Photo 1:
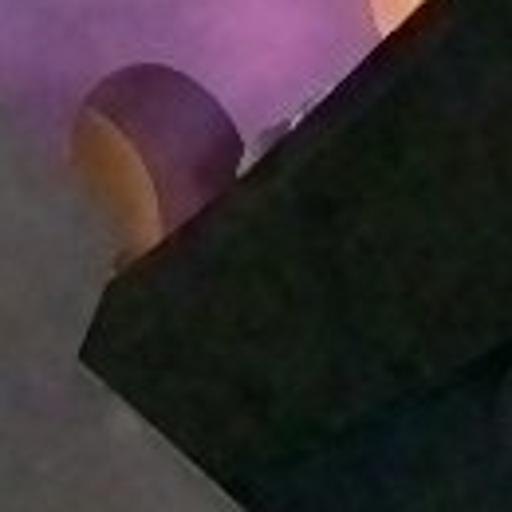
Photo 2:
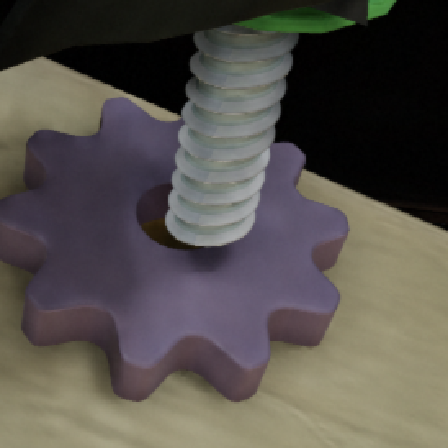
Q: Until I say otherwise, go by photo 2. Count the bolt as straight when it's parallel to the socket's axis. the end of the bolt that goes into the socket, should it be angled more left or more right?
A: left
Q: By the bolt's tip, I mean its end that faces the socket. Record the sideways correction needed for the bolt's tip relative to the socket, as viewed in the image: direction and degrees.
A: Left, 3°
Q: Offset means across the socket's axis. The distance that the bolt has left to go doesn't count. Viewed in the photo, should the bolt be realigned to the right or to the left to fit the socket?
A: Left
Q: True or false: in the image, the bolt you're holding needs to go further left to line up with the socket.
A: True
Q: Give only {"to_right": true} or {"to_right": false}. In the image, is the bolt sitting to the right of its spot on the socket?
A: {"to_right": true}
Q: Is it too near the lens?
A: Yes
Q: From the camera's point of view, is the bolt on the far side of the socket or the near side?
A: The near side
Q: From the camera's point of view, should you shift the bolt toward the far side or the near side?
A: The far side
